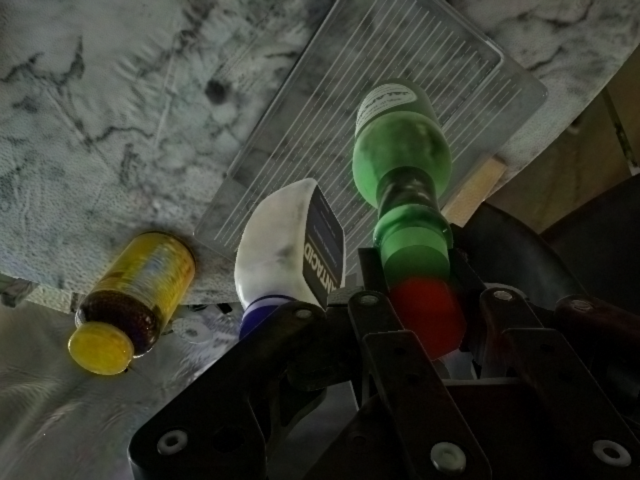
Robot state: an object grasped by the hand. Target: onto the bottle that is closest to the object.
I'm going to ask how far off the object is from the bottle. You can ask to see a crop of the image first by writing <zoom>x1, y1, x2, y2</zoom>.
<zoom>330, 210, 490, 370</zoom>
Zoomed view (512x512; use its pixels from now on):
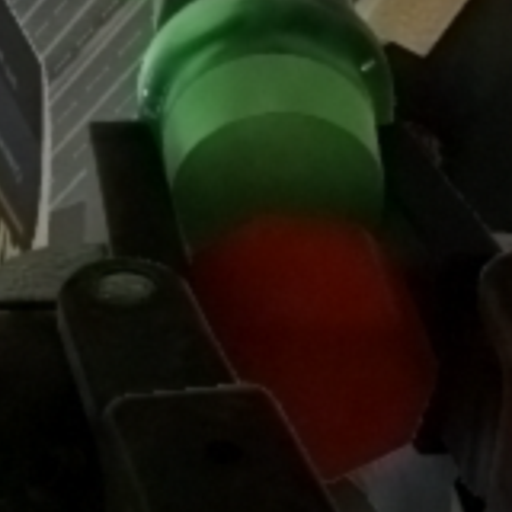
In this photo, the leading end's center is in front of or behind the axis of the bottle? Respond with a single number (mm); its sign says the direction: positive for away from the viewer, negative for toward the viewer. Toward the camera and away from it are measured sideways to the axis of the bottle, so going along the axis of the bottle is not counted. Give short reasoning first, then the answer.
Leading end at [285, 305], bottle at [276, 201]
Gap along the axis ≈ 8.1 mm
Pushed straight on, it lands at [278, 255]
Its miss has a component of 53.9 px away from the viewer
Scale that way ≈ 7.66 px/mm
Offset = 53.9 / 7.66 = 7.0 mm
Final answer: 7.0
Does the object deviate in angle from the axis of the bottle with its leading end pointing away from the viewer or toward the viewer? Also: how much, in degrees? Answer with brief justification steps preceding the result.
Leading end at [285, 305]
10 mm back along its center line: [305, 379]
If it were straight, that would be at [294, 374]
The difference has a component of 7.1 px away from the viewer
At about 7.86 px/mm, that's 7.1 / 7.86 = 0.9 mm
Its back end leans asin(0.9 / 10) = 5° that way, so its leading end points toward the viewer
Final answer: Toward, 5 degrees
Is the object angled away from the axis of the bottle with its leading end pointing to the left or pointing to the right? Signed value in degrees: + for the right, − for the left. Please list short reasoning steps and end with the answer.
Leading end at [285, 305]
10 mm back along its center line: [305, 379]
If it were straight, that would be at [294, 374]
The difference has a component of 10.0 px to the right
At about 10.75 px/mm, that's 10.0 / 10.75 = 0.9 mm
Its back end leans asin(0.9 / 10) = 5° that way, so its leading end points to the left
Final answer: -5
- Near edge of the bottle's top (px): [264, 111]
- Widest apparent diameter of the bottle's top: 217 px
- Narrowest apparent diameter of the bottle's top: 171 px
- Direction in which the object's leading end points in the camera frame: [-0.02, -0.59, 0.81]
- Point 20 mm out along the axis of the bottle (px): [295, 330]
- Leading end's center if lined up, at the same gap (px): [283, 249]
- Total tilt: 7 degrees
